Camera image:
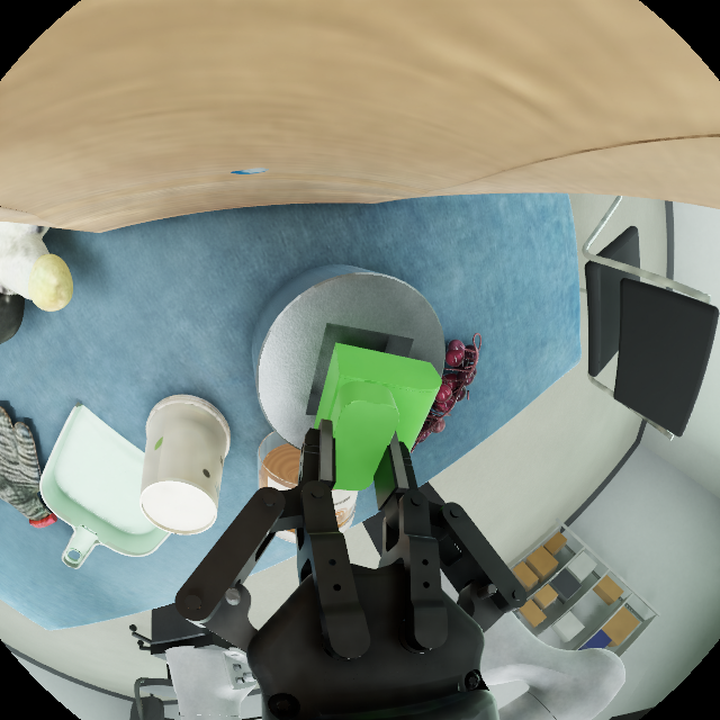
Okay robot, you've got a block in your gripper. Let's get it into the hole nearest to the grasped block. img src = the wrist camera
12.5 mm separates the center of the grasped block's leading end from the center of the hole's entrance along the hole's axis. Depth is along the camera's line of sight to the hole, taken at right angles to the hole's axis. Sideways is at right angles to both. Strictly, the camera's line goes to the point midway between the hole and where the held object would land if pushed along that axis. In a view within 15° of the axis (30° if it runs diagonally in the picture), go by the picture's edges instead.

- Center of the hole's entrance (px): (360, 376)
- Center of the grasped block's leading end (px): (370, 395)
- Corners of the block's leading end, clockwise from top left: (335, 342), (430, 362), (399, 437), (314, 425)
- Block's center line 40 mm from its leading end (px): (382, 435)
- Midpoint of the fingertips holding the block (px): (354, 445)
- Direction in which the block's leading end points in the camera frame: [-0.12, -0.44, 0.89]
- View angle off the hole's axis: 33°
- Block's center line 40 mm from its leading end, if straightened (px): (399, 428)
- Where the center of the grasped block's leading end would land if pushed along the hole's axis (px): (363, 386)

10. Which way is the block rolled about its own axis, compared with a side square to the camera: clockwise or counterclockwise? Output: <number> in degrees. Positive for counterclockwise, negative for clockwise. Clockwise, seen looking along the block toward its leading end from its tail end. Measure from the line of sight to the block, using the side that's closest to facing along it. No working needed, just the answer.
-30

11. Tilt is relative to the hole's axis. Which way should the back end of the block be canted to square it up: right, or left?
It should be canted right.

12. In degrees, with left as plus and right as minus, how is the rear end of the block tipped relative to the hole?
+14°

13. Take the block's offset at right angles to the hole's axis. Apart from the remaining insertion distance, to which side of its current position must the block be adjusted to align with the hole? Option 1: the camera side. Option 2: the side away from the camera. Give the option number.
1

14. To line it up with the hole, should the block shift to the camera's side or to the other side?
the camera's side

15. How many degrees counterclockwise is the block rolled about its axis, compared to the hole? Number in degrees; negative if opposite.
+1
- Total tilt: 15°
